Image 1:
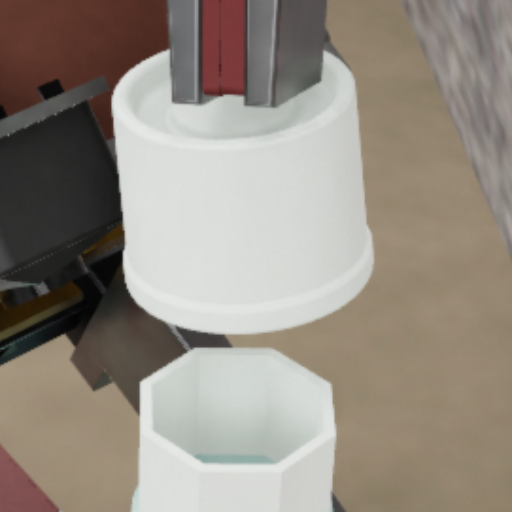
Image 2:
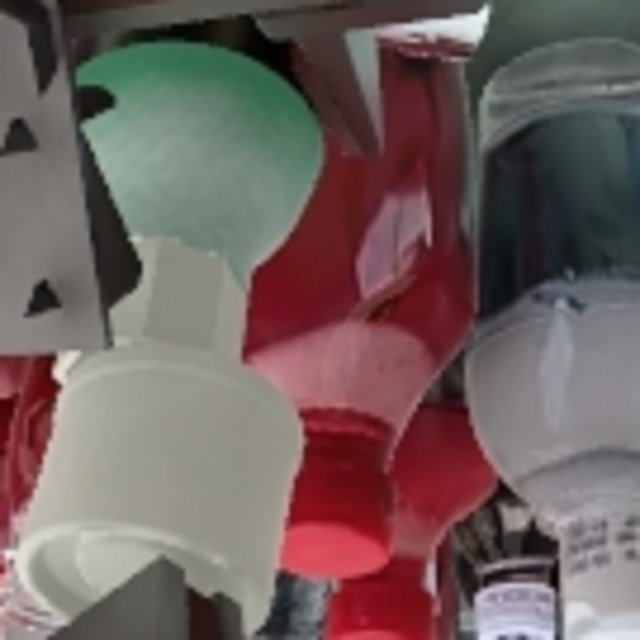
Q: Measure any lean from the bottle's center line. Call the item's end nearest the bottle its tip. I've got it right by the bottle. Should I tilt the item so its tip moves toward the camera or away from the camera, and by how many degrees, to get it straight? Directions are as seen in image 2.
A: Tip toward the camera, 8°
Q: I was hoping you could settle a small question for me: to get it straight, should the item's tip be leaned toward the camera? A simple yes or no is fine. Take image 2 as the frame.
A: Yes
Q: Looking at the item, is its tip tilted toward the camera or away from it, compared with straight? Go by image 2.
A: away
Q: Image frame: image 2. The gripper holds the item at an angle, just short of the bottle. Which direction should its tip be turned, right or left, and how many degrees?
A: Left, 4 degrees
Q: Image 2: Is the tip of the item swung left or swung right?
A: It's swung right.
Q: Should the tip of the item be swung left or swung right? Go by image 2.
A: It should be swung left.
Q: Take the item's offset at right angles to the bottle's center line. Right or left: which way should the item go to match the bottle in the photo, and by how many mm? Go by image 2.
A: Left, 5.7 mm
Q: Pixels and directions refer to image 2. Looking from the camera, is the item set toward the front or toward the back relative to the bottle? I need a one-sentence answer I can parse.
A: It is set toward the front.
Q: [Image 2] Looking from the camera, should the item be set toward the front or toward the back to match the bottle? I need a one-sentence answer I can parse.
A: It should be set toward the back.
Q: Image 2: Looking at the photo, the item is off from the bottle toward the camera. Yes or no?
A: Yes
